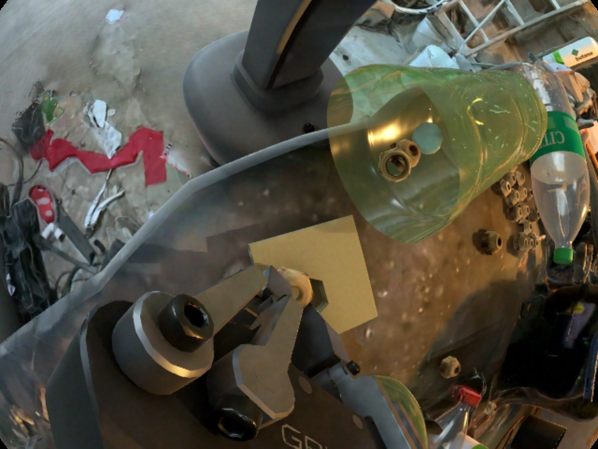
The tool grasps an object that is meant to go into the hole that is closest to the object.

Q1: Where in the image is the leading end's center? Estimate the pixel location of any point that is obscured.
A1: (287, 288)

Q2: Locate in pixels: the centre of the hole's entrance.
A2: (304, 299)

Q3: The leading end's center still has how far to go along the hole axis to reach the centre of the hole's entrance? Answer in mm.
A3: 8.6 mm

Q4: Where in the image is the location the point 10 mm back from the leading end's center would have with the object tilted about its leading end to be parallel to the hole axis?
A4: (291, 291)

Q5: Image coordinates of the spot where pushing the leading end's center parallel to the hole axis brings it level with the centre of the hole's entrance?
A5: (284, 286)

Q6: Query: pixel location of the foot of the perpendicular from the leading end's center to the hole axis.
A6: (308, 302)

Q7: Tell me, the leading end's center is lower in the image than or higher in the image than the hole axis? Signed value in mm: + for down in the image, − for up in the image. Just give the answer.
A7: -9.2

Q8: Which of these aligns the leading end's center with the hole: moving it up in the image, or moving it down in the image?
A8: down

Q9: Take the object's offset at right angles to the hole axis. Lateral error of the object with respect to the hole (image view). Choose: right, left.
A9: Left
